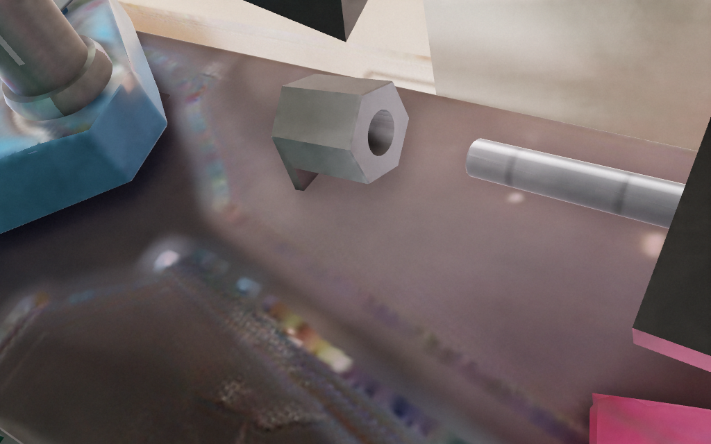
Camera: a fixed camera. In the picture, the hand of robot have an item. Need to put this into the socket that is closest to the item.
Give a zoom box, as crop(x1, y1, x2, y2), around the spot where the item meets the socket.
crop(360, 0, 660, 300)
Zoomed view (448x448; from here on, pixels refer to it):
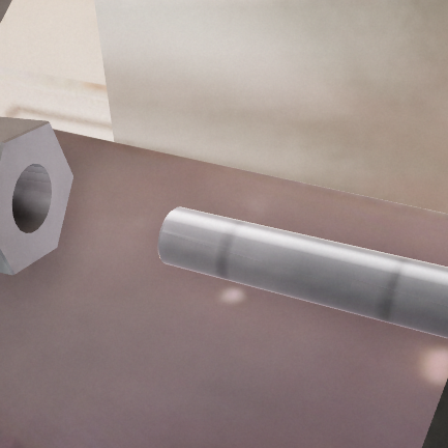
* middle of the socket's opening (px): (32,198)
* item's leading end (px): (169,234)
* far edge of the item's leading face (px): (180,236)
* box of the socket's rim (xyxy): [12, 163, 51, 233]
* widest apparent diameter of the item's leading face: 58 px
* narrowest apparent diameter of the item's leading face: 22 px
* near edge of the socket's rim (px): (12,195)
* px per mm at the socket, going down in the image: 4.9
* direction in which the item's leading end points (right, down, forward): [-0.80, -0.28, 0.52]
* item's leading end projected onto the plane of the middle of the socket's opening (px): (39,213)
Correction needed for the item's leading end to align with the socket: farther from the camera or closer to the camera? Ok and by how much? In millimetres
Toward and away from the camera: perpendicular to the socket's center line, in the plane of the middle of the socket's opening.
closer, 3 mm
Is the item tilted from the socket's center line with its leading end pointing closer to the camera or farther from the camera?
closer
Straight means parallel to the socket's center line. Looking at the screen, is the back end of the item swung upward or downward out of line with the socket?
downward
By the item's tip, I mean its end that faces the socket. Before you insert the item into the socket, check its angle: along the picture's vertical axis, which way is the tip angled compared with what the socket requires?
Up
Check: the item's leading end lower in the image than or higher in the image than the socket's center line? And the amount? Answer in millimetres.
lower, 3 mm
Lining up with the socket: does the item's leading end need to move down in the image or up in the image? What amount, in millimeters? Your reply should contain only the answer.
up, 3 mm
